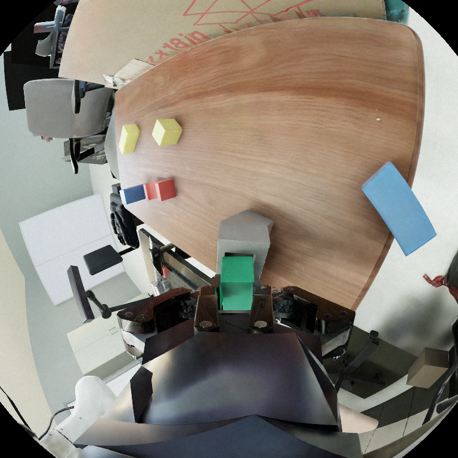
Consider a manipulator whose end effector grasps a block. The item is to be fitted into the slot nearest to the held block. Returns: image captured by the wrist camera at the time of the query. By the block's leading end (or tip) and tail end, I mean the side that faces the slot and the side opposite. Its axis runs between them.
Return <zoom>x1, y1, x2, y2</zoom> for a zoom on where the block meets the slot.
<zoom>190, 230, 290, 330</zoom>
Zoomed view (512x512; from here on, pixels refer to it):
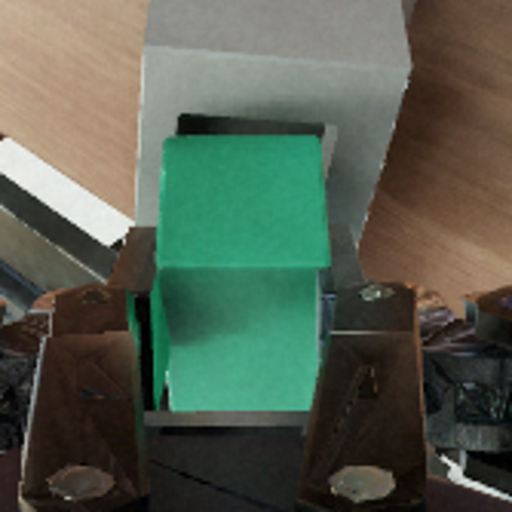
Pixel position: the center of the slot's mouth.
[240, 223]
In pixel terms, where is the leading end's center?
[241, 233]
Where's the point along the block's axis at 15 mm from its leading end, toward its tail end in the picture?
[241, 296]
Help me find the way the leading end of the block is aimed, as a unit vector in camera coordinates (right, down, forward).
[0.03, -0.64, 0.77]
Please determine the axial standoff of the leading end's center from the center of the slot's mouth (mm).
4 mm
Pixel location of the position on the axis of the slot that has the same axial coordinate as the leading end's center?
[240, 239]
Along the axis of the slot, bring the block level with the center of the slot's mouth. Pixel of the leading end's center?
[241, 217]
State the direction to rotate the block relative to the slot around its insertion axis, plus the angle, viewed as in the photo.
clockwise, 6°
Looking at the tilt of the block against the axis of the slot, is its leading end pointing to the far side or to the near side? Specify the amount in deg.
near side, 1°
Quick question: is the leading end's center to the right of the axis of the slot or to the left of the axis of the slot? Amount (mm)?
0 mm
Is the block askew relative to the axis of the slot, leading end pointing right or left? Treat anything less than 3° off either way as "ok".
ok
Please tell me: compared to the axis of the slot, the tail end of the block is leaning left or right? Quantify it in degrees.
right, 1°
